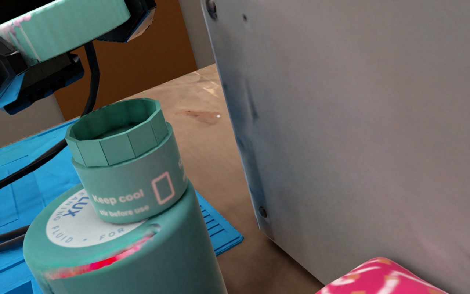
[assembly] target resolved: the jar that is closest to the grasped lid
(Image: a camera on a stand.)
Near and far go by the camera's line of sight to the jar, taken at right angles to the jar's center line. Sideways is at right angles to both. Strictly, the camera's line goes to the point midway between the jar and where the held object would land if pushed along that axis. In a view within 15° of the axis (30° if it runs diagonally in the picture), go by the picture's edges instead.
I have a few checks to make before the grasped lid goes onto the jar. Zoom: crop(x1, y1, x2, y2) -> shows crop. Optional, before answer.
crop(0, 0, 290, 290)
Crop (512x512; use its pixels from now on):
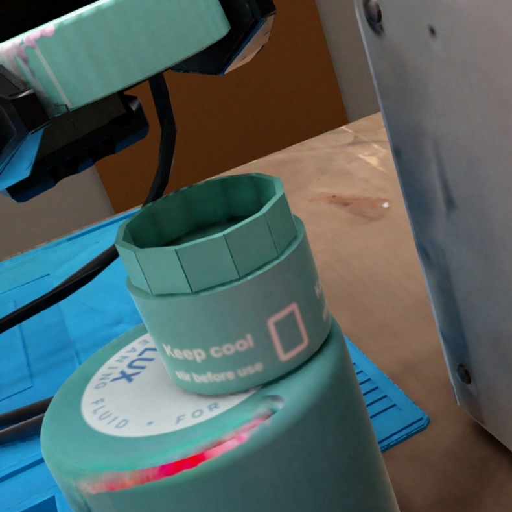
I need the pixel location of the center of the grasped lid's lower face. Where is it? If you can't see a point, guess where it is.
(129,74)
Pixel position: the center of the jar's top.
(200,209)
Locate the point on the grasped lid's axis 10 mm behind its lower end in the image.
(98,17)
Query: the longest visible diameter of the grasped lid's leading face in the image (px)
230 px
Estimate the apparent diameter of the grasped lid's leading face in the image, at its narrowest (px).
21 px
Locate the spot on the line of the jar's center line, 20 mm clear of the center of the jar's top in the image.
(161,107)
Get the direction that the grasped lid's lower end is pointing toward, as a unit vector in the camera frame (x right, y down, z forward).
[0.36, 0.84, 0.40]
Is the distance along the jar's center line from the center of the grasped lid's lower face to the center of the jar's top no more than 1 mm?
no
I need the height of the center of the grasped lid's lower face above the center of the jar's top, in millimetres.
27 mm
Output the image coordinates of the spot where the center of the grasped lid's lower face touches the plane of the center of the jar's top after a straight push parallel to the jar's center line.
(184,216)
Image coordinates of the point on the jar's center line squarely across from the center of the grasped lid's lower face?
(146,68)
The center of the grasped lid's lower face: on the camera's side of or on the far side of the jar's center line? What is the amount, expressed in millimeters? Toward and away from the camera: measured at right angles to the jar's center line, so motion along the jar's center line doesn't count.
camera's side, 1 mm
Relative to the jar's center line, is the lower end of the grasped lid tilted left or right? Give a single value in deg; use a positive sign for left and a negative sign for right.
-7
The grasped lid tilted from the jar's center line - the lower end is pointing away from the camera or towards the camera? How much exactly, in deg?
towards, 5°
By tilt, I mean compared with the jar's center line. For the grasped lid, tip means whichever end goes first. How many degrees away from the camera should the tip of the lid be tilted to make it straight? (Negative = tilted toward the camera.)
5°
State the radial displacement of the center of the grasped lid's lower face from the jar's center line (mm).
3 mm
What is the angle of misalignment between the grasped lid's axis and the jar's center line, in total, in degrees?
8°
